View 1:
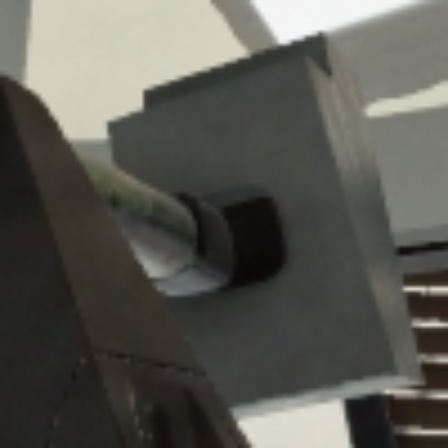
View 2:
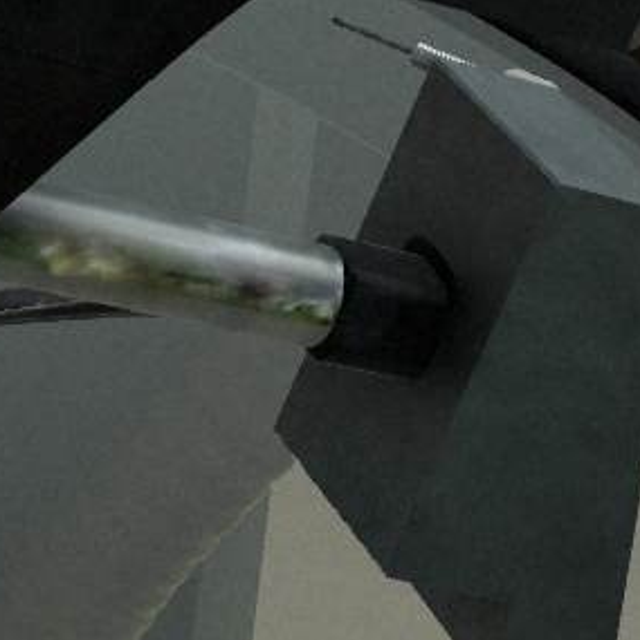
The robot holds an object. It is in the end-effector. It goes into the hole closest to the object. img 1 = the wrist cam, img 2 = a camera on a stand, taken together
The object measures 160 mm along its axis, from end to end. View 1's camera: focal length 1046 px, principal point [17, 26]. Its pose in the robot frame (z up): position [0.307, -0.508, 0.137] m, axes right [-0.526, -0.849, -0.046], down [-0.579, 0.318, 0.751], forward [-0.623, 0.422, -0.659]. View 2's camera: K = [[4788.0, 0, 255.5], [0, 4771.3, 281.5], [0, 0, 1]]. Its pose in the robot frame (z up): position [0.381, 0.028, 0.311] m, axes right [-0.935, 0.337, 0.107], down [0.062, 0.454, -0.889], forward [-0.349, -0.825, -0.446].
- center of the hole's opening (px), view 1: [231, 237]
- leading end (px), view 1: [194, 253]
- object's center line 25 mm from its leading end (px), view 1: [130, 224]
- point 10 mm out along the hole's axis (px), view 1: [209, 227]
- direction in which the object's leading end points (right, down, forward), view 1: [0.52, 0.34, 0.78]
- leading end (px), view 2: [419, 319]
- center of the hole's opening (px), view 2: [412, 311]
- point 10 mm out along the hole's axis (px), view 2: [343, 294]
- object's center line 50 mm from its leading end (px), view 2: [57, 239]
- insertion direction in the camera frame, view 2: [0.86, 0.21, 0.47]
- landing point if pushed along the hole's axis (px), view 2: [436, 322]
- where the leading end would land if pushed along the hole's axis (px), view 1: [199, 255]

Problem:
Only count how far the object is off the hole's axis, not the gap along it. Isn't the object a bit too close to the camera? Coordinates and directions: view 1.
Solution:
No

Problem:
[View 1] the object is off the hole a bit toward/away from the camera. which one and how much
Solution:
away, 4.1 mm

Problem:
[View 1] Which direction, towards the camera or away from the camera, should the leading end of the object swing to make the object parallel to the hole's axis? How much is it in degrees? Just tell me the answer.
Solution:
away, 0.6 deg

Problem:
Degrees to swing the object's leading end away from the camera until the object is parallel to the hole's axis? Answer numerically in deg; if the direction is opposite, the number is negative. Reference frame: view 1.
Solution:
0.6
